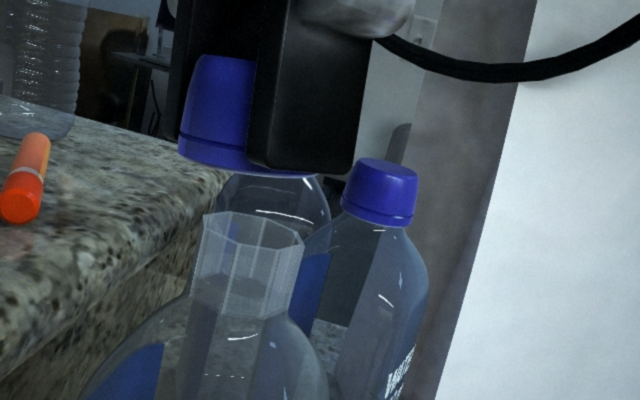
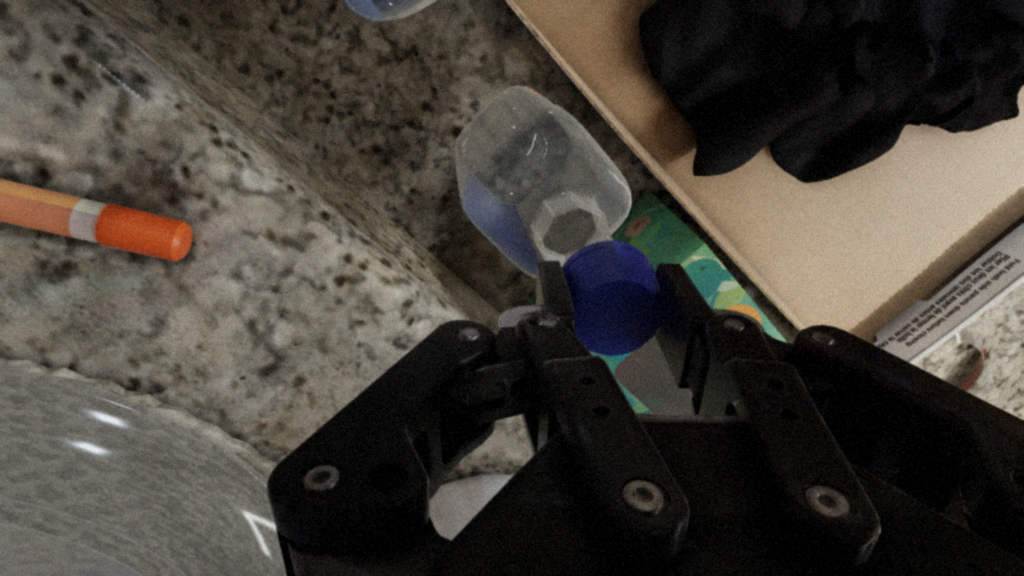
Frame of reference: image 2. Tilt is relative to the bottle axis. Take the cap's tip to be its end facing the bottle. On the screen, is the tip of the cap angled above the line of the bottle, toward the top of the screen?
Yes

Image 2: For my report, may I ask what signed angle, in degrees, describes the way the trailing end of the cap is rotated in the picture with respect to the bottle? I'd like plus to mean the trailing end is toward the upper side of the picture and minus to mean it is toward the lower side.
-3°

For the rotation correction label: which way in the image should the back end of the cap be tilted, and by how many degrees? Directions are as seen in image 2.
Right, 6°

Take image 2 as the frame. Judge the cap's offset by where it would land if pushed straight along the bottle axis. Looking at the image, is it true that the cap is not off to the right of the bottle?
No

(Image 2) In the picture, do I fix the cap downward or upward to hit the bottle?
Fix it upward in the picture.

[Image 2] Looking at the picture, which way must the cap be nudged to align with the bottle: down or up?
Up
